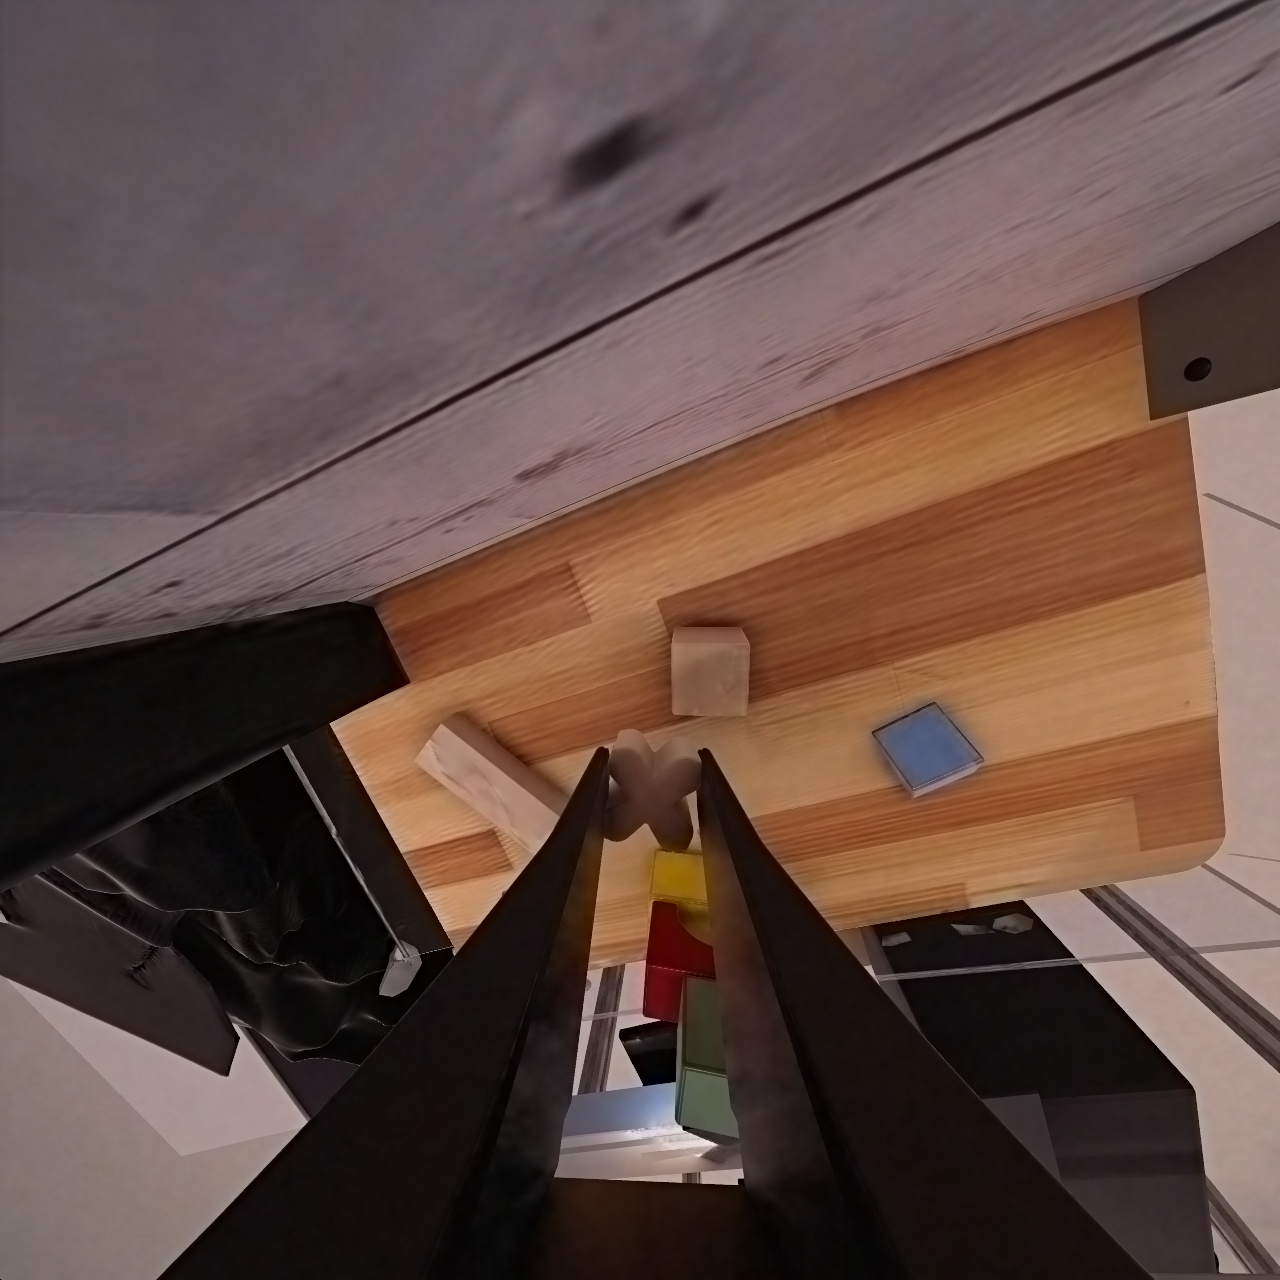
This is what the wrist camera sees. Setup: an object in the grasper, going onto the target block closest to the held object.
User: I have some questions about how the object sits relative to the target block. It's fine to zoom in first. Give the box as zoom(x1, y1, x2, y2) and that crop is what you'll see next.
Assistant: zoom(530, 630, 810, 910)
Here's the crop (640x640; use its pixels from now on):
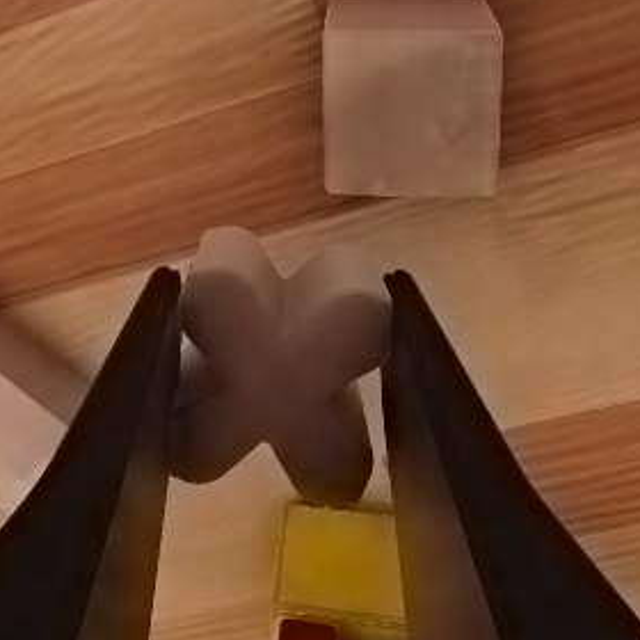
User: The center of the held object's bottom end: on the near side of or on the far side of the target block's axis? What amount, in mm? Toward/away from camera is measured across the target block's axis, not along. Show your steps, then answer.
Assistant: Leading end at (276, 322), target block at (411, 116)
Gap along the axis ≈ 35.1 mm
Pushed straight on, it lands at (296, 212)
Its miss has a component of 102.5 px to the far side
Scale that way ≈ 5.33 px/mm
Offset = 102.5 / 5.33 = 19.2 mm
=> far side, 19.2 mm
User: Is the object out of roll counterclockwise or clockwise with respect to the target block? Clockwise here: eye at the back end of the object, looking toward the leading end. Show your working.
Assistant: Across its leading end, its midline runs from (186, 307) to (367, 337)
Matched to the target block, that would run from (185, 322) to (368, 322)
So it's rolled about 9° clockwise
=> clockwise
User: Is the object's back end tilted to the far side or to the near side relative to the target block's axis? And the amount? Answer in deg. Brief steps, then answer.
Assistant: Leading end at (276, 322)
20 mm back along its center line: (275, 374)
If it were straight, that would be at (260, 415)
The difference has a component of 37.7 px to the near side
At about 7.22 px/mm, that's 37.7 / 7.22 = 5.2 mm
Its back end leans asin(5.2 / 20) = 15° that way, so its leading end points to the far side
=> near side, 15°
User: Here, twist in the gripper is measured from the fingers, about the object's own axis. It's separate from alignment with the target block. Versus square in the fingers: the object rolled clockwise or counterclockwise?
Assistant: clockwise
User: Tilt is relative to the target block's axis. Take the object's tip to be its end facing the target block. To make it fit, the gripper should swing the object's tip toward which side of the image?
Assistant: Right
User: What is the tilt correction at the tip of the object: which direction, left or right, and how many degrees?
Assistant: Right, 5°
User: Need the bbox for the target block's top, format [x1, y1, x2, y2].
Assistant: [322, 30, 504, 201]
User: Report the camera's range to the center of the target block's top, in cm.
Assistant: 16.0 cm
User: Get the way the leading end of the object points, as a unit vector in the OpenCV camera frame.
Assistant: [0.04, 0.01, 1.00]
